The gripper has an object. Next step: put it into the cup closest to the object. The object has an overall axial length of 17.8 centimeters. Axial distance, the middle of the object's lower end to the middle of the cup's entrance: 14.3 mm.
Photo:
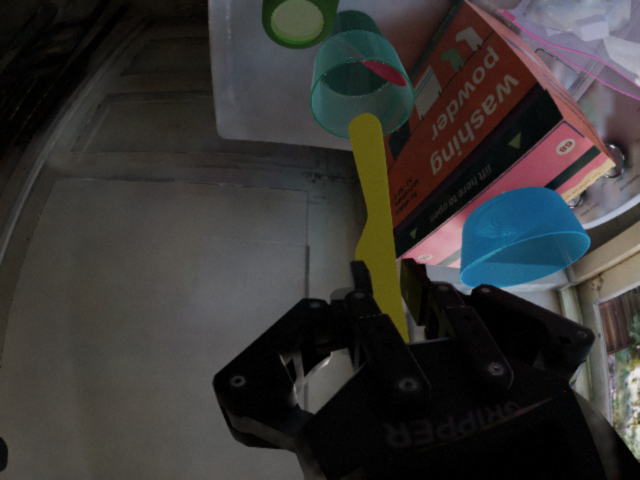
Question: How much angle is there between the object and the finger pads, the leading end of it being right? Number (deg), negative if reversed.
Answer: 2
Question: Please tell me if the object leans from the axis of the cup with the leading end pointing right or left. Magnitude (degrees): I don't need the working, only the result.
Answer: 0°
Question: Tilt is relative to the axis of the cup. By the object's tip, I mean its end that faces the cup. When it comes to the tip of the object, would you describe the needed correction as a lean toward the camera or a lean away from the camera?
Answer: Away
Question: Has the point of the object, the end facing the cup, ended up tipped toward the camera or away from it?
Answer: Toward the camera
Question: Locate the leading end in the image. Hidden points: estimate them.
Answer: x=364, y=113
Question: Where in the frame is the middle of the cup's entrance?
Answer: x=362, y=103
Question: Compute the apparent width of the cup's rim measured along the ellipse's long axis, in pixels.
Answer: 101
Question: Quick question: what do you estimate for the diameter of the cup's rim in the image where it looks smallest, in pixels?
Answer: 78
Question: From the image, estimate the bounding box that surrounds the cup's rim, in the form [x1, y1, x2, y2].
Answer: [312, 60, 412, 139]
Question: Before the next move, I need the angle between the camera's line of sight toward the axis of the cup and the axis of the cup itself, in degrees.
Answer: 38
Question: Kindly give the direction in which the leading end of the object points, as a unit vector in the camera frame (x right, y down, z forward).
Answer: [-0.02, -0.91, 0.41]
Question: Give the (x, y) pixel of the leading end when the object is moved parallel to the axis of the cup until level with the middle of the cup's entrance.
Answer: x=362, y=103
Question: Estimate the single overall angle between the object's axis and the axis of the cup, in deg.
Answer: 4
